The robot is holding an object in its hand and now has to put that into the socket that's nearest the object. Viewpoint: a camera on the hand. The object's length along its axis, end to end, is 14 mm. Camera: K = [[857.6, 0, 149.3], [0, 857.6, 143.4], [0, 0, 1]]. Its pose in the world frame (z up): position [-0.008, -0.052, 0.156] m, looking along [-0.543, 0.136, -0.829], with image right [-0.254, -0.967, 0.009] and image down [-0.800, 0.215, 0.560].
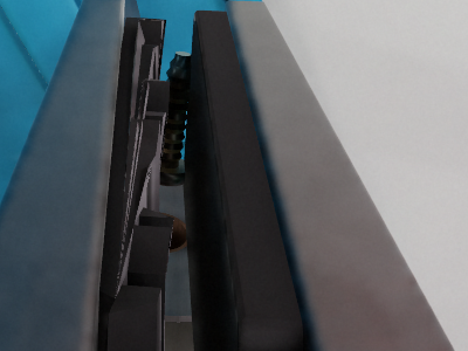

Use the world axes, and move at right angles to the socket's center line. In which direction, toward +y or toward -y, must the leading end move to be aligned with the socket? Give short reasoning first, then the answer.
Move to the right ≈ 0.3 mm, along [-0.39, -0.91, 0.14]
Move further from the camera ≈ 2.5 mm, along [-0.06, -0.13, -0.99]
y: 0.3 × -0.91 + 2.5 × -0.13 = -0.6 mm
=> -y

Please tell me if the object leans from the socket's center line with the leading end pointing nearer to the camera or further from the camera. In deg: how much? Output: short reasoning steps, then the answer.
Leading end at (164, 180)
10 mm back along its center line: (180, 89)
If it were straight, that would be at (181, 97)
The difference has a component of 9.5 px further from the camera
At about 5.15 px/mm, that's 9.5 / 5.15 = 1.8 mm
Its tail end leans asin(1.8 / 10) = 10° that way, so its leading end points nearer to the camera
=> nearer, 10°

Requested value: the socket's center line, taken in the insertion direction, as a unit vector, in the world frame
[-0.92, 0.40, 0.00]

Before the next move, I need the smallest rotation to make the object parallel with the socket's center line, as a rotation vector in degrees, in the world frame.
[-4, -10, 0]

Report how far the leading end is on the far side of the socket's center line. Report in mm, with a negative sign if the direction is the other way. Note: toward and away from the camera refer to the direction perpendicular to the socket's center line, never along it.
-2.5

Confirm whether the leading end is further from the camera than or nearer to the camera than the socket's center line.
nearer

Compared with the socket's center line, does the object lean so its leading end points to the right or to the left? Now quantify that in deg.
right, 2°

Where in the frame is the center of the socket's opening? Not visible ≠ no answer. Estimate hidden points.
(157, 231)

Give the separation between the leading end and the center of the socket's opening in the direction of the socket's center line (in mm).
8.8 mm
